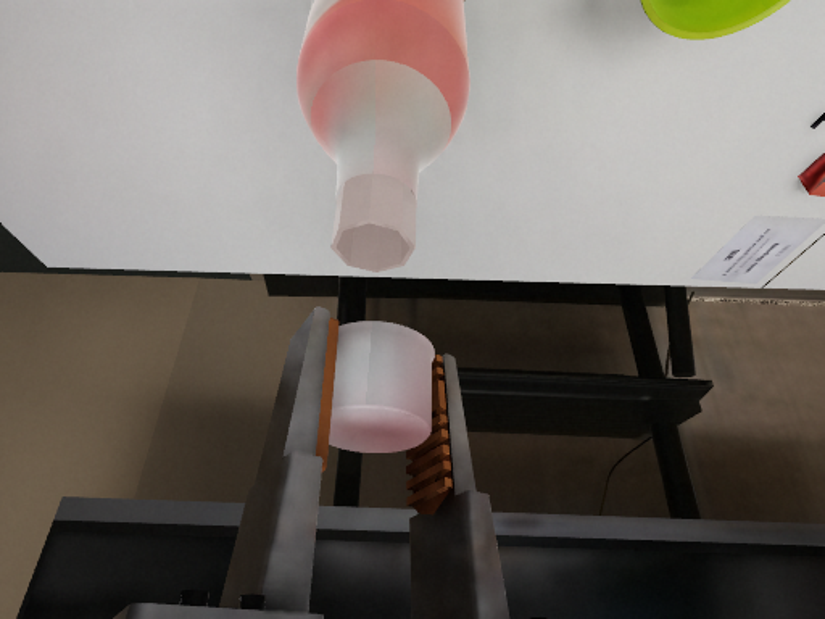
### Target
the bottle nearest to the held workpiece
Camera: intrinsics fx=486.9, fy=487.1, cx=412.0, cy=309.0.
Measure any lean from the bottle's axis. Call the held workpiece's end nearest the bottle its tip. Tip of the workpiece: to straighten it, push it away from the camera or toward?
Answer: Toward
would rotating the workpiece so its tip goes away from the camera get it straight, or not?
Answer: no
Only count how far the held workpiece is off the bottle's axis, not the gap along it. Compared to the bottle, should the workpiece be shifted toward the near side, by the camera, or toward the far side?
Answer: Toward the near side, 6.9 mm.
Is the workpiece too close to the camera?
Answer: No.
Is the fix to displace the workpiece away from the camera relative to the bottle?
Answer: No
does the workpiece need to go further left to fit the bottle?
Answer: yes
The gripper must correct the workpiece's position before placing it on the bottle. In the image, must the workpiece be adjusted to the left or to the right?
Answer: To the left
